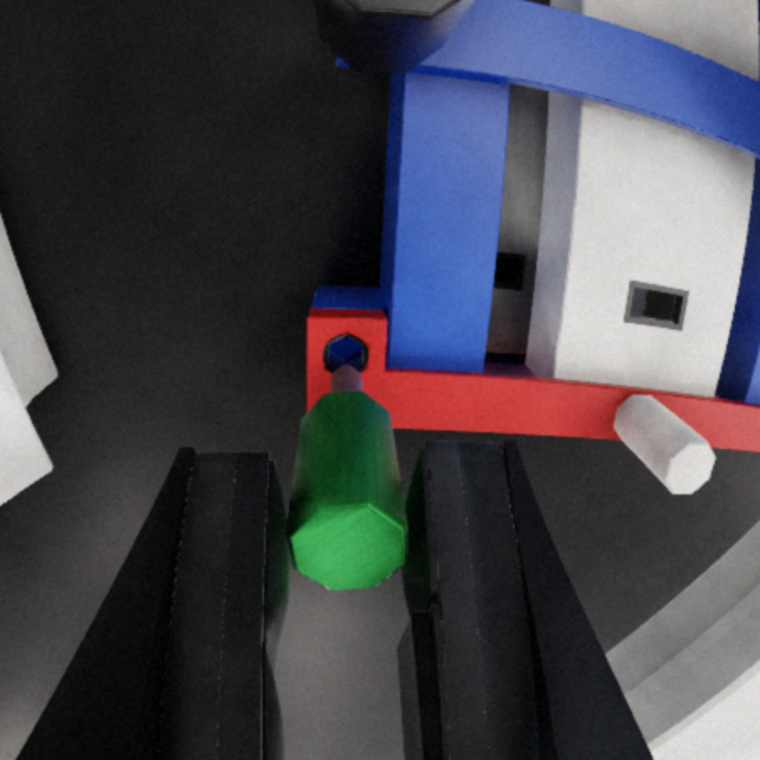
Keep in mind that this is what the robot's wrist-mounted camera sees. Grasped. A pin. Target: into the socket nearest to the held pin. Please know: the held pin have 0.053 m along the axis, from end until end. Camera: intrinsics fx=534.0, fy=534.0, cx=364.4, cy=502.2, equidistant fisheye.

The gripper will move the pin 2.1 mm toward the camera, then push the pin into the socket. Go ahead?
Not yet. Tilt the pin's back end 5° toward the camera, pivoting on its leading end. Then make that move, and guide it straight in.
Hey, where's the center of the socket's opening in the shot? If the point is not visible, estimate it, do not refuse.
(345, 356)
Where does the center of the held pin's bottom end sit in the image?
(346, 370)
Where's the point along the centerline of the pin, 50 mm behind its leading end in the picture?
(348, 535)
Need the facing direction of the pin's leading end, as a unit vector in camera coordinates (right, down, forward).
[-0.03, -0.60, 0.80]
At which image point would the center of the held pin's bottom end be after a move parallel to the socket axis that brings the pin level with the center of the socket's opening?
(346, 366)
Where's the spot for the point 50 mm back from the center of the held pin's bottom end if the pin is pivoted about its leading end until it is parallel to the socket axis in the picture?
(347, 503)
